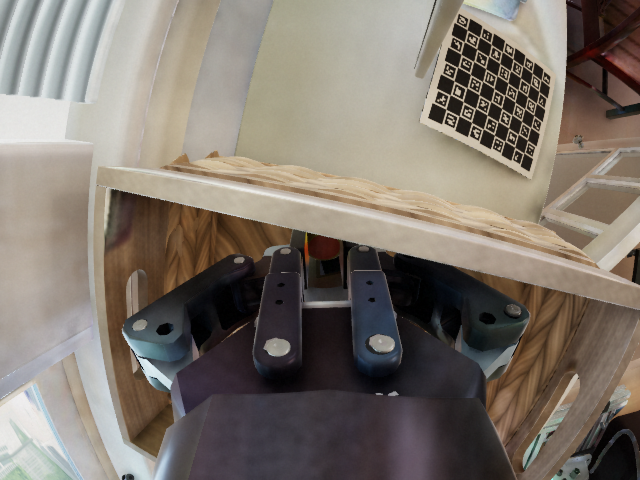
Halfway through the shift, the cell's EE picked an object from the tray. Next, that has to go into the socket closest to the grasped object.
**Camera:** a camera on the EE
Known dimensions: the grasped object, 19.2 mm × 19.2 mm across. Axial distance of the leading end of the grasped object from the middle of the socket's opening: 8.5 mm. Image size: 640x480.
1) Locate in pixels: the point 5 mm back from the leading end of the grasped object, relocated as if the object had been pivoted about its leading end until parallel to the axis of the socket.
(321, 242)
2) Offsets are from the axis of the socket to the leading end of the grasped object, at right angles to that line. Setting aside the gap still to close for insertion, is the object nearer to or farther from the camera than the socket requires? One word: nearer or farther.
farther
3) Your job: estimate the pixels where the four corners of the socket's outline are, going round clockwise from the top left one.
(319, 257), (353, 249), (357, 266), (320, 275)
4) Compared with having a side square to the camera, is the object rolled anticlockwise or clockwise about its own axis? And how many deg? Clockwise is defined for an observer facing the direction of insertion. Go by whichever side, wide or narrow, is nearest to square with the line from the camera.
anticlockwise, 1 degree
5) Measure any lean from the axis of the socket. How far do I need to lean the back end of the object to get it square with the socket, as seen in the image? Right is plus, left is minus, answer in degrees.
-11°
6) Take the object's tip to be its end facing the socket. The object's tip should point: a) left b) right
b
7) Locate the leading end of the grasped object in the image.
(323, 249)
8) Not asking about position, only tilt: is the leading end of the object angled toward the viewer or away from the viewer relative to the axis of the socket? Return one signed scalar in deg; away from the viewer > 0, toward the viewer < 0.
+14
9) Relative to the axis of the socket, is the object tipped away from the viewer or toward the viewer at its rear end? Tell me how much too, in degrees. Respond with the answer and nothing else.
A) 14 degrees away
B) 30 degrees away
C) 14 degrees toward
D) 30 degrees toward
C
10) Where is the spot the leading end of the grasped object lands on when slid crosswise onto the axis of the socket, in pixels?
(334, 248)
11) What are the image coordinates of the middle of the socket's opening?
(337, 261)
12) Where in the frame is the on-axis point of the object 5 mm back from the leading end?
(323, 242)
